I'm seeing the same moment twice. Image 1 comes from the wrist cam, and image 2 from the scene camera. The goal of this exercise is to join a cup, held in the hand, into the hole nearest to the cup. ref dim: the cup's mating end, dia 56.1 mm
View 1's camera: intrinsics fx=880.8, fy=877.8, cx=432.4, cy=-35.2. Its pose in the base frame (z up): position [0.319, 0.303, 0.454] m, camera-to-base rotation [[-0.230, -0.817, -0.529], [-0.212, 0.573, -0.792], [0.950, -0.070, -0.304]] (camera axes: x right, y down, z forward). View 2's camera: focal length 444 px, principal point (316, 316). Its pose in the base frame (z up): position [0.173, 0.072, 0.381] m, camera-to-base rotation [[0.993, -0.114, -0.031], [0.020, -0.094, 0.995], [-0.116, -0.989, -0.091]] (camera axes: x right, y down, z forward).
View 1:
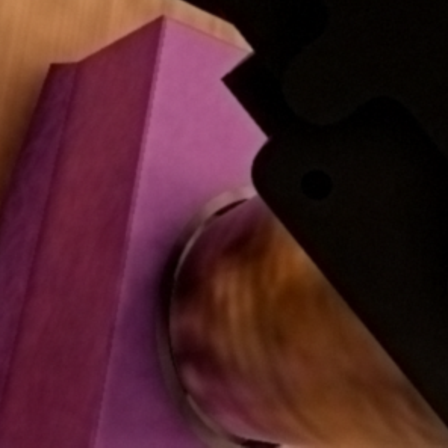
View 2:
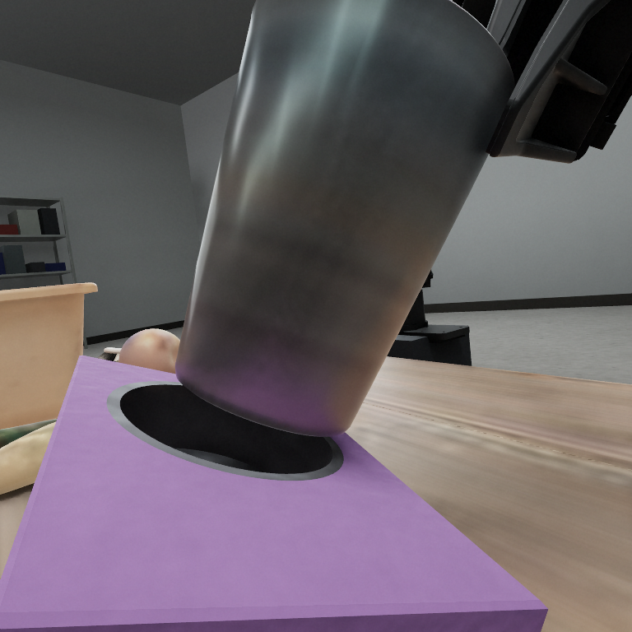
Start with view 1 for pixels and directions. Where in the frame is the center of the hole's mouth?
(268, 315)
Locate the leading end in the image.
(260, 317)
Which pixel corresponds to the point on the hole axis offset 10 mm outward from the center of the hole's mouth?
(295, 309)
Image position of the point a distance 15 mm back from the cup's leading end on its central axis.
(301, 308)
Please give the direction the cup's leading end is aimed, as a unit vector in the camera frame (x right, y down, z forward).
[-0.72, 0.37, 0.58]
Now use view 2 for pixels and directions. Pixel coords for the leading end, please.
(261, 402)
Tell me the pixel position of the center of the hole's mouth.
(231, 421)
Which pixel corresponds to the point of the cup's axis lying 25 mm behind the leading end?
(291, 318)
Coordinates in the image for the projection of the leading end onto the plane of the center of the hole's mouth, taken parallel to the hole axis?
(255, 423)
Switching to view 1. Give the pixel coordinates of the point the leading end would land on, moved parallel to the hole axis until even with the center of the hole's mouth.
(243, 320)
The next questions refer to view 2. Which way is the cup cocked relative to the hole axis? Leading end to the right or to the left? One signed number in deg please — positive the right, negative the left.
-2
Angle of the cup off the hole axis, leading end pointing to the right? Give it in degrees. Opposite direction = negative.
-2
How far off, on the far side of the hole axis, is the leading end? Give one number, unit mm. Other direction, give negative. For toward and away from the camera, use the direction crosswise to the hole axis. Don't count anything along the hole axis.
4.6
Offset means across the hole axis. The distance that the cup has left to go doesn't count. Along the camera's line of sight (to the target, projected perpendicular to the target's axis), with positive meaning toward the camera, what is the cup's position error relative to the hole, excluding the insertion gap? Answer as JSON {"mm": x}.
{"mm": -4.6}
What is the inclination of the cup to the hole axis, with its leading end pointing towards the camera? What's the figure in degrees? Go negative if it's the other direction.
2
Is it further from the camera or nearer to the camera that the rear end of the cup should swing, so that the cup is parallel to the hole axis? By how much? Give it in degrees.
2° nearer
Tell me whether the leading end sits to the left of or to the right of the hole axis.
Right
